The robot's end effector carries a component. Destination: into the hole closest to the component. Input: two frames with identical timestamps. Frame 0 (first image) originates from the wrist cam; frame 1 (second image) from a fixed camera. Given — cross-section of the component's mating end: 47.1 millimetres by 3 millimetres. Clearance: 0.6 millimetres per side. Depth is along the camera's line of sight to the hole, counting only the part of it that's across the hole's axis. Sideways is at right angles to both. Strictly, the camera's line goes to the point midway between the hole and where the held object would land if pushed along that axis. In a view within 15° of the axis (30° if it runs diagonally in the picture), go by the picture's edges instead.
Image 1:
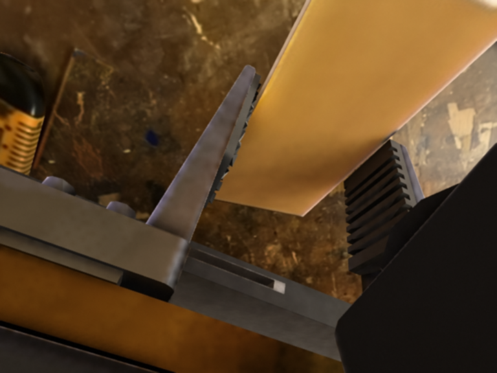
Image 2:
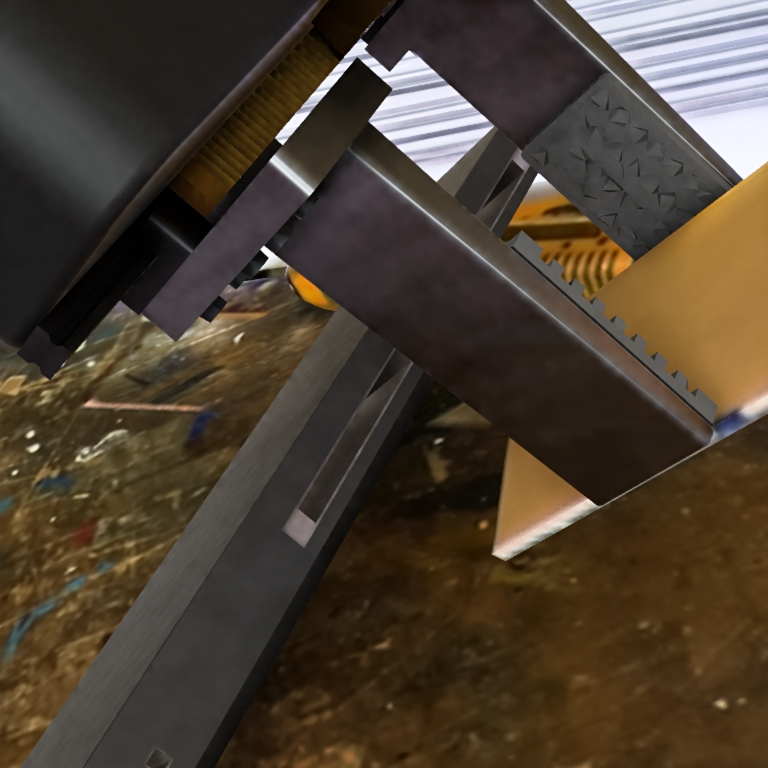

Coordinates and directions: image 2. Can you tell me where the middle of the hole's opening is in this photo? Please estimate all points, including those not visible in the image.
(358, 430)
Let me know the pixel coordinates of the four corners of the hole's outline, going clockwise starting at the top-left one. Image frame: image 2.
(396, 348), (411, 361), (315, 523), (298, 508)
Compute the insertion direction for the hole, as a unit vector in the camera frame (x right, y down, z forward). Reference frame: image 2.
[-0.55, 0.45, 0.70]
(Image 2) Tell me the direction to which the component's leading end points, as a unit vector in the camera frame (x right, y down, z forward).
[-0.54, 0.44, 0.71]
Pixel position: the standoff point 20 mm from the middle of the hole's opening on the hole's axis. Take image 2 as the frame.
(417, 384)
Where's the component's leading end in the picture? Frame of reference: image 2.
(511, 449)
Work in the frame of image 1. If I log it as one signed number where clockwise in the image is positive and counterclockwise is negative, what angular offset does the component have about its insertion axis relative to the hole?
-15.4°
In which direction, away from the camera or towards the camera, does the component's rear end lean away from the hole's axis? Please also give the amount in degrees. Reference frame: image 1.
0.2° towards
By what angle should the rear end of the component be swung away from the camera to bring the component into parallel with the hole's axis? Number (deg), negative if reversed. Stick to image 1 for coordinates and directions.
0.2
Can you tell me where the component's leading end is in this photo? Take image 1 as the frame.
(257, 205)
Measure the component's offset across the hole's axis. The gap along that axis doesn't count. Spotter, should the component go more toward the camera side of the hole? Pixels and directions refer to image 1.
Yes
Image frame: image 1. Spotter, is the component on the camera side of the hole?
No
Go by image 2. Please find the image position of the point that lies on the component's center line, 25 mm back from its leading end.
(601, 389)
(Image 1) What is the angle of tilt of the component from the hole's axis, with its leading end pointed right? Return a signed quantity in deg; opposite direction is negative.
-0.6
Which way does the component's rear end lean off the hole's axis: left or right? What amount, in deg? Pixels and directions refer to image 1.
0.6° right
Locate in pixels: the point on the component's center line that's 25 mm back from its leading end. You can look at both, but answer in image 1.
(284, 172)
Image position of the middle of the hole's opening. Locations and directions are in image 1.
(227, 266)
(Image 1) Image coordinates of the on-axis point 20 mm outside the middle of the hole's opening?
(244, 248)
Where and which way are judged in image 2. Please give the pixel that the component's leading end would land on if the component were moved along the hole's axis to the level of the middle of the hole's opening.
(436, 499)
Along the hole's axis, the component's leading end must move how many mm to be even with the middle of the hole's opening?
23.8 mm
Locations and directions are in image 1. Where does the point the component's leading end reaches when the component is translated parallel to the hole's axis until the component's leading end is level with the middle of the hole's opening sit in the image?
(238, 230)
